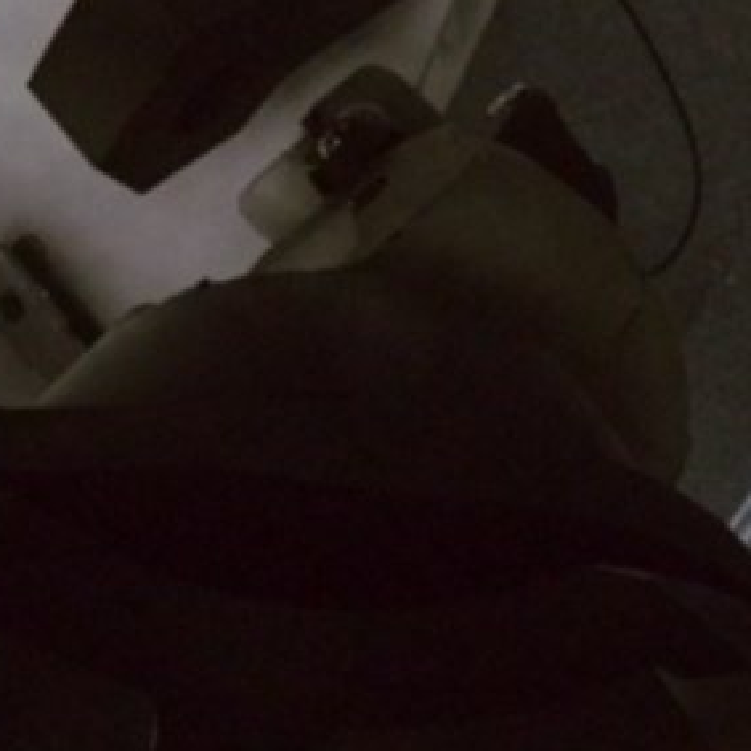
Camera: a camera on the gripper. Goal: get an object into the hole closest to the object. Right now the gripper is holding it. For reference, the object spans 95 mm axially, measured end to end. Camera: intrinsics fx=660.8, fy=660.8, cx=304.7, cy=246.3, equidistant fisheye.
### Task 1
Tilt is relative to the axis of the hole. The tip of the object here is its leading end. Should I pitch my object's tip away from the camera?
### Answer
Yes.
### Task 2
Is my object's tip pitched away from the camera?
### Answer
No.
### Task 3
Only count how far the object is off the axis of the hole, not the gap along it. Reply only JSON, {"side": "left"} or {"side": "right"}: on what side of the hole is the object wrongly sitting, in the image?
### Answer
{"side": "left"}
